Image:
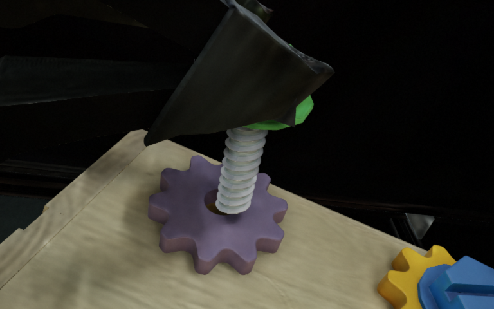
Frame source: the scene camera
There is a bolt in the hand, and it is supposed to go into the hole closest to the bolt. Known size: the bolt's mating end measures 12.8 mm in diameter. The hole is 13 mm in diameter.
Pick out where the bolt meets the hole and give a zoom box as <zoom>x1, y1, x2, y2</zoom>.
<zoom>130, 100, 320, 290</zoom>
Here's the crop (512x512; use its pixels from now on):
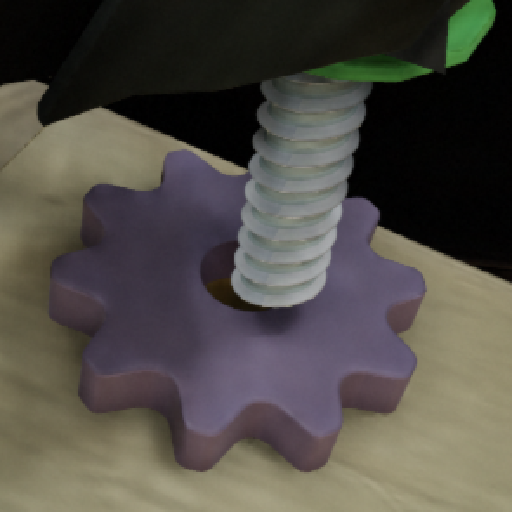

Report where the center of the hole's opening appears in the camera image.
(247, 274)

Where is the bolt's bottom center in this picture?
(271, 287)

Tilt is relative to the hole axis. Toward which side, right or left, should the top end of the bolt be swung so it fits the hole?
right

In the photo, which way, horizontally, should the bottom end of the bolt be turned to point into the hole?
Left

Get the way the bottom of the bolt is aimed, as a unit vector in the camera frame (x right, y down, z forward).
[-0.16, 0.77, 0.62]

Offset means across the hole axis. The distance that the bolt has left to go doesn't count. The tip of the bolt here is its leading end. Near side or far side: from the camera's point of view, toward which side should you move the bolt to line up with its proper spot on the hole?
Far side

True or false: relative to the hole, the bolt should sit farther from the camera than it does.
True

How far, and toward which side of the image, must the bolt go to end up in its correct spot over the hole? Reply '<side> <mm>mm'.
left 4mm

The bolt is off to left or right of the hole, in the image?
Right

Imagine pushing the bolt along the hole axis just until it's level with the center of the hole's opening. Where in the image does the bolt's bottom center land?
(265, 309)
